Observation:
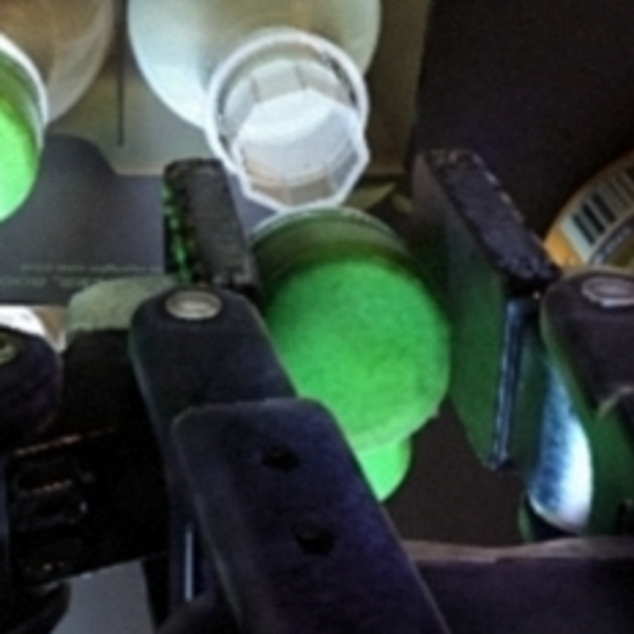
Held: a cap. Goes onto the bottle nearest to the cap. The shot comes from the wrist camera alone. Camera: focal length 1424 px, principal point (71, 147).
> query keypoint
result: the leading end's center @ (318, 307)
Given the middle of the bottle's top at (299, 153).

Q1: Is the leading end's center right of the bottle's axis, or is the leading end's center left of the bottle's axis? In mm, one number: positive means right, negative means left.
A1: -3.7
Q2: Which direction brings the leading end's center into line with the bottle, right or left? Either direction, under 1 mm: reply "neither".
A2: right
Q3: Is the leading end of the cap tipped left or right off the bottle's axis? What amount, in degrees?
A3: 5° left
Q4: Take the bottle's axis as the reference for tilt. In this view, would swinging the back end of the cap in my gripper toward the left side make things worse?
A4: No
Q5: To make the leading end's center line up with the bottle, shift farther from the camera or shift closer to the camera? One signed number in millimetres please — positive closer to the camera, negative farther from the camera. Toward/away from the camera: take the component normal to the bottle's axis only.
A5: 1.3
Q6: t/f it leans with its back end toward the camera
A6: true
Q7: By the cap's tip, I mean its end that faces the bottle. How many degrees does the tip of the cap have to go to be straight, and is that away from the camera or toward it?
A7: 11°, toward the camera
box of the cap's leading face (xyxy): [212, 204, 424, 408]
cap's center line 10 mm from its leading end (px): (333, 332)
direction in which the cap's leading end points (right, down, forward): [0.00, -0.18, 0.98]
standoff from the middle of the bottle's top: 43.0 mm
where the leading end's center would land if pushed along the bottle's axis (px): (277, 168)
